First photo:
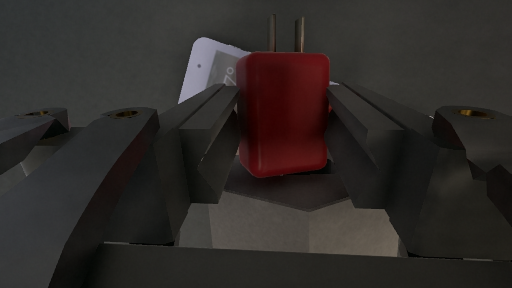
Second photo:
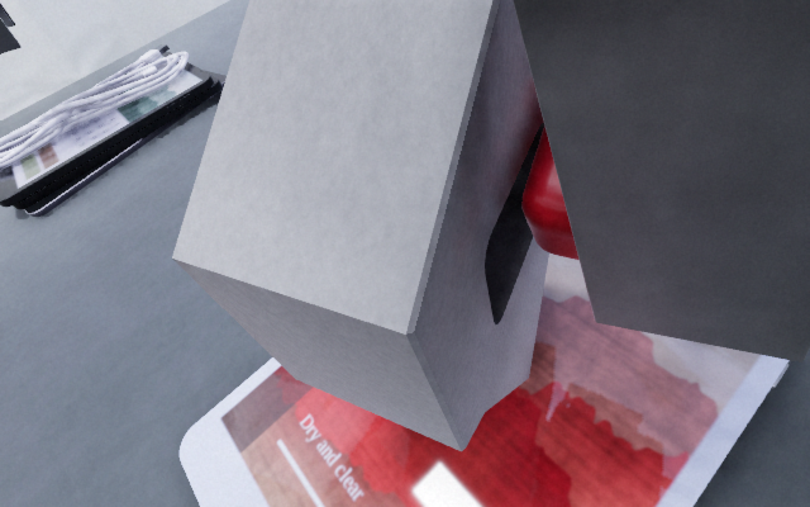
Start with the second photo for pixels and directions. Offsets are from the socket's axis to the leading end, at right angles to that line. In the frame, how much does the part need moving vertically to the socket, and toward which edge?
14.9 mm, toward the bottom edge
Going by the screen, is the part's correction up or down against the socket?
The correction is down on the screen.
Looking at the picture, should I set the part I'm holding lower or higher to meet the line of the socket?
lower
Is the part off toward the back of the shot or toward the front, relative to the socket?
Toward the front
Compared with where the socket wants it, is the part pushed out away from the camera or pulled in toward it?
Pulled in
